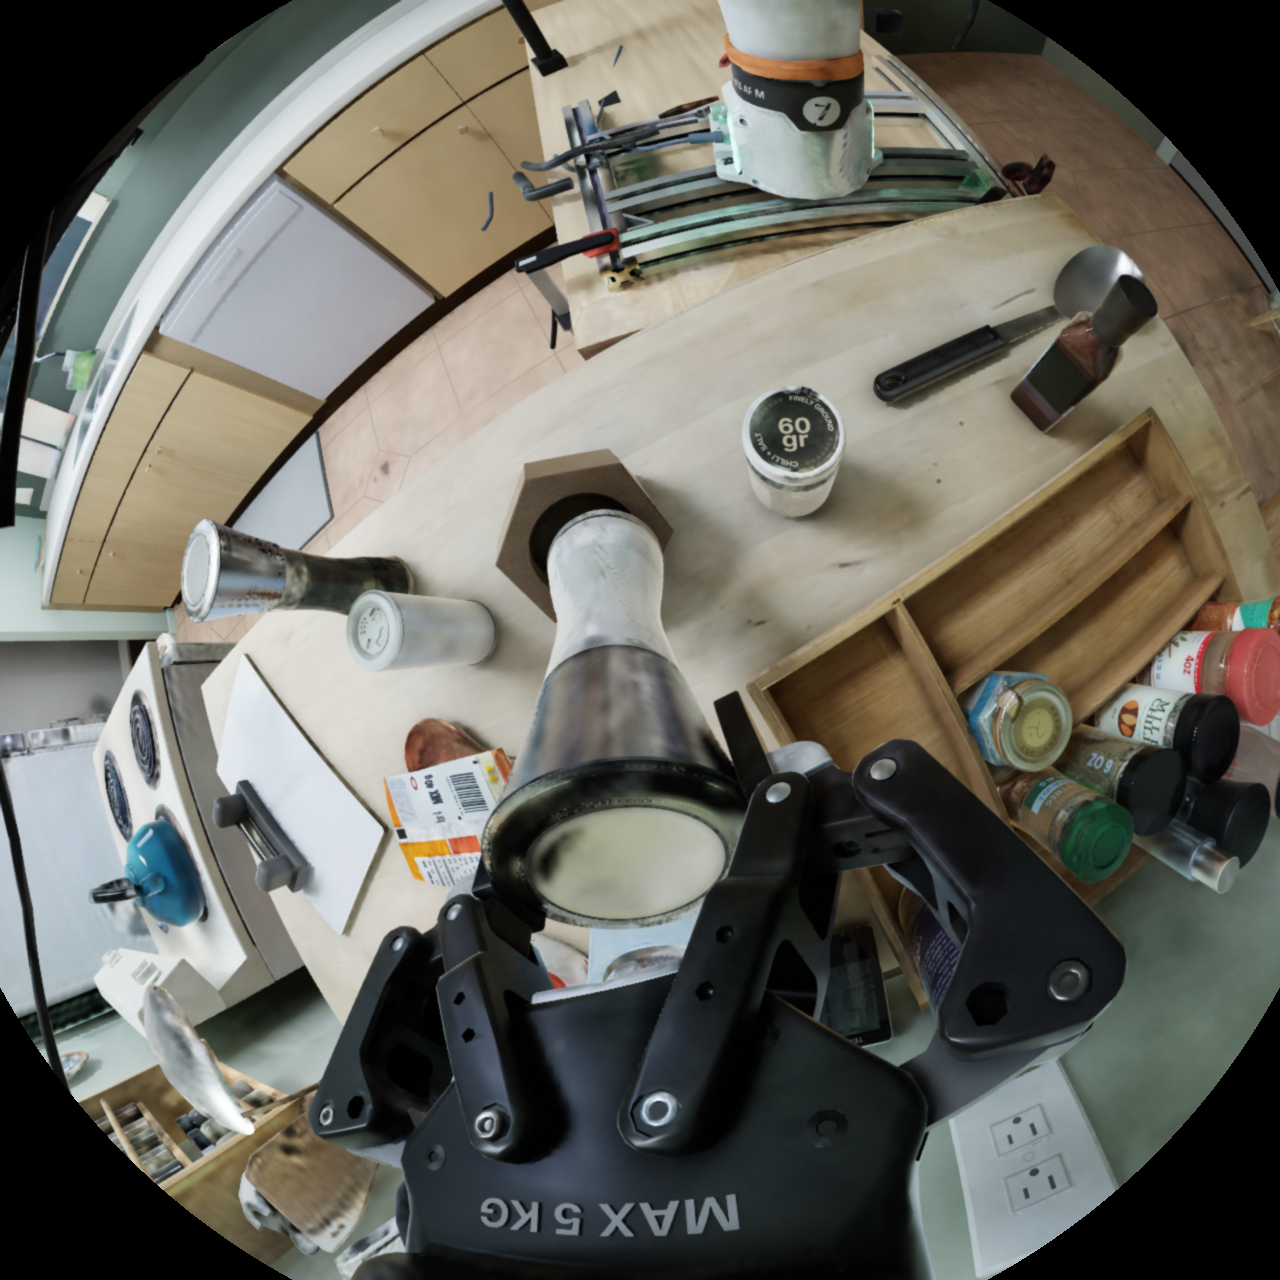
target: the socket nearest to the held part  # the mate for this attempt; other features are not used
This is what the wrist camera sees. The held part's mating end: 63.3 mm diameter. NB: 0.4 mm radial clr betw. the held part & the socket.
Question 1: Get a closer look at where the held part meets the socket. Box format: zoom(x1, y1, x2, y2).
zoom(410, 450, 960, 1000)
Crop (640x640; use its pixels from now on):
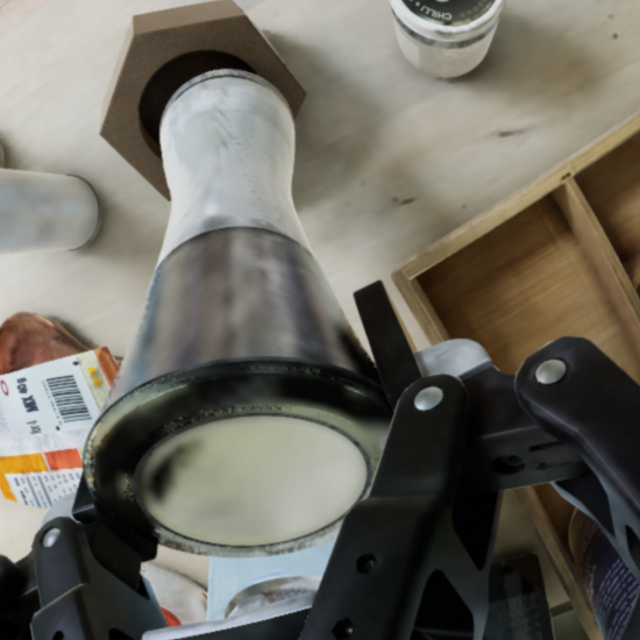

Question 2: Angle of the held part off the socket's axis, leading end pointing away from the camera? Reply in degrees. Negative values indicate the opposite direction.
6

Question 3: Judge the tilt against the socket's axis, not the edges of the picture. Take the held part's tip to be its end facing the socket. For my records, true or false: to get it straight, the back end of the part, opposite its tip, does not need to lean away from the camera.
False

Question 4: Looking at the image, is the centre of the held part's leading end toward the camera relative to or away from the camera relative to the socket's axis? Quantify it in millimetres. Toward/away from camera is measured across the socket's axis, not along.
7.2 mm away

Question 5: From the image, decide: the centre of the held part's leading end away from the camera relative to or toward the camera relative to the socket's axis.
away

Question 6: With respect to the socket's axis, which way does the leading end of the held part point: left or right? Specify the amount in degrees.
6° right

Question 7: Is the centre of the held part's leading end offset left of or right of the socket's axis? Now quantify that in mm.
6.9 mm right
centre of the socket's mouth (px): (204, 113)
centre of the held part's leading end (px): (227, 134)
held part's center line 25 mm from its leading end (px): (228, 154)
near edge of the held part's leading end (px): (205, 72)
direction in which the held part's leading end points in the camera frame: [-0.08, -0.48, 0.87]
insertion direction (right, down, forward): [-0.22, -0.53, 0.82]
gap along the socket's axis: 16.6 mm
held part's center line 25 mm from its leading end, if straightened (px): (236, 158)
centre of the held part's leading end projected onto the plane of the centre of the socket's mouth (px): (221, 121)
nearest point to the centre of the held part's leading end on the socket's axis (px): (208, 126)
